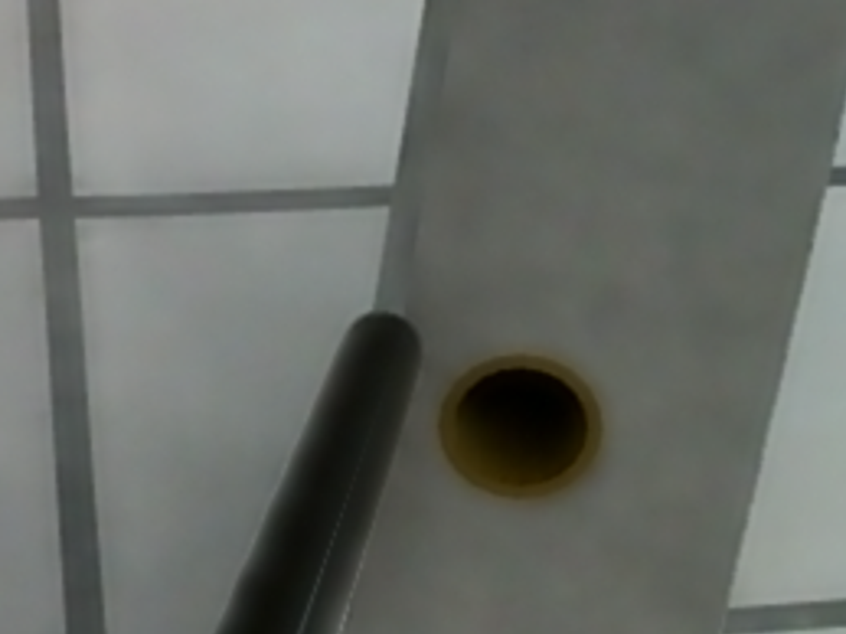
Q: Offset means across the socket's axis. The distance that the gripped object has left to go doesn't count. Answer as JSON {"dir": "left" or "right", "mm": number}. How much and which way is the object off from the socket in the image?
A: {"dir": "left", "mm": 6.8}
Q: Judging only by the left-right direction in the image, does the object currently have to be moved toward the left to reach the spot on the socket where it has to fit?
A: No
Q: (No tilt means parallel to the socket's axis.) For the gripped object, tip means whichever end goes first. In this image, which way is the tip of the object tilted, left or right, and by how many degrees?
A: Right, 7 degrees
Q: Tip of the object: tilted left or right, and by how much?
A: Right by 7°
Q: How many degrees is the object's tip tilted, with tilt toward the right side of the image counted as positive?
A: 7°
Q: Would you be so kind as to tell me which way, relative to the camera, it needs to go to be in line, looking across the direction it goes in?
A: Away from the camera
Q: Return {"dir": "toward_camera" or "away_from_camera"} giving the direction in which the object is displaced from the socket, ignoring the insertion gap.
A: {"dir": "toward_camera"}
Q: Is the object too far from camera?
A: No
